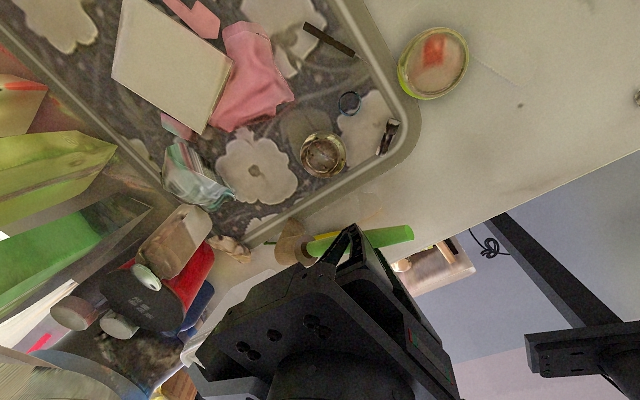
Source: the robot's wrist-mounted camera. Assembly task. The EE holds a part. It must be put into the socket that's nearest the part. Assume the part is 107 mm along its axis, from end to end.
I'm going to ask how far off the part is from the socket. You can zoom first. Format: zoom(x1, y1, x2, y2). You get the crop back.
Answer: zoom(260, 190, 360, 290)
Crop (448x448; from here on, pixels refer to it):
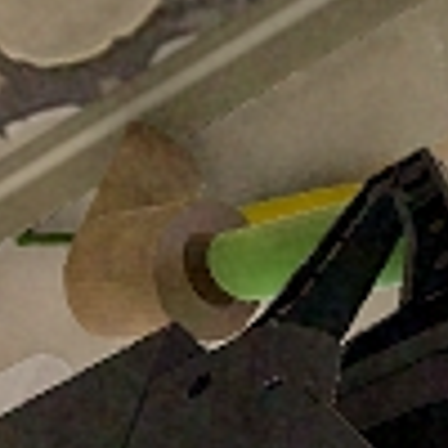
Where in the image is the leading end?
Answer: [227, 268]
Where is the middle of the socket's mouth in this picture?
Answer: [211, 269]
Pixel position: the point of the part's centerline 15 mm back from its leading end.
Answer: [269, 261]
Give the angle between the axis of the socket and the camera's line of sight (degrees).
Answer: 36.6
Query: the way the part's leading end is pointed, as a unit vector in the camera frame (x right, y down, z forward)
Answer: [-0.59, 0.26, 0.76]
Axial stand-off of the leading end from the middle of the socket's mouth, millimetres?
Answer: 5.0 mm
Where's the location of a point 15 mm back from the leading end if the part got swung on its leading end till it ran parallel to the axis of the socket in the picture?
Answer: [272, 265]
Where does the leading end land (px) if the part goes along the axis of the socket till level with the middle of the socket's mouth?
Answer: [213, 269]
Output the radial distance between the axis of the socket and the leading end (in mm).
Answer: 0.4
